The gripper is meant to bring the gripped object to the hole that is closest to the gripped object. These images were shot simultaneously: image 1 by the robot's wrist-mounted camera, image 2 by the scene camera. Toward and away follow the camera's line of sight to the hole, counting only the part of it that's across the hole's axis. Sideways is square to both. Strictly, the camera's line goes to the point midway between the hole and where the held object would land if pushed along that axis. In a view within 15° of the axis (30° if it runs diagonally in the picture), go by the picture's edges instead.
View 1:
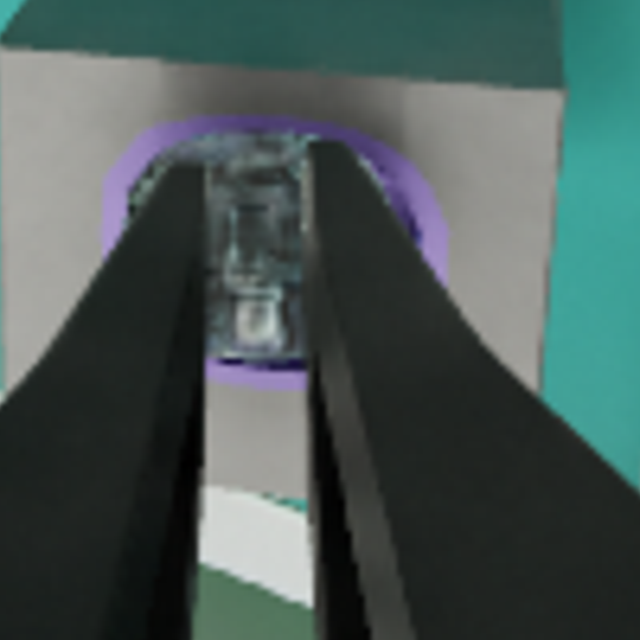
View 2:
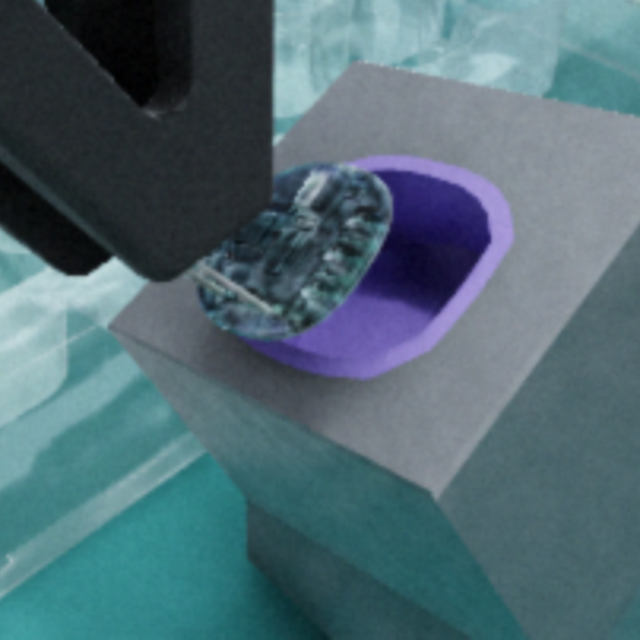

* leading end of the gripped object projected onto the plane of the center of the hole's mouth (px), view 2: (329, 300)
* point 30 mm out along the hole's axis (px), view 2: (233, 48)
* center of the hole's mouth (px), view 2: (363, 256)
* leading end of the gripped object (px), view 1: (256, 244)
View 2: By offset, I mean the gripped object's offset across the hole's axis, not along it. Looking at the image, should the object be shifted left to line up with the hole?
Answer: No
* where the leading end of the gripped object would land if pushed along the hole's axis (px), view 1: (266, 197)
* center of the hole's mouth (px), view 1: (268, 256)
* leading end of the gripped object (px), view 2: (295, 249)
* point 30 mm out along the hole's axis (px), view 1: (224, 479)
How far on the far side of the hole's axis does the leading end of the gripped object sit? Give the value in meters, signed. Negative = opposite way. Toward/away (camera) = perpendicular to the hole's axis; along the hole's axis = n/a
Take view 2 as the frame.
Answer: -0.003
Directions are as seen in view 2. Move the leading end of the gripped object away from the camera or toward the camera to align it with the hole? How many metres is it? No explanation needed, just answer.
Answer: away, 0.003 m
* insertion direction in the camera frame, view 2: [0.43, 0.74, 0.52]
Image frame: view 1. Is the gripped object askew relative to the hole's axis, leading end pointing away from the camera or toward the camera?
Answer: away
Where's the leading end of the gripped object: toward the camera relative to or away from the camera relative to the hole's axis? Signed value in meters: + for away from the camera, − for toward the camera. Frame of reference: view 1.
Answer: -0.006
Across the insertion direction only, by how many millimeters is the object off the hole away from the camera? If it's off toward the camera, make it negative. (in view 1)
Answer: -6 mm
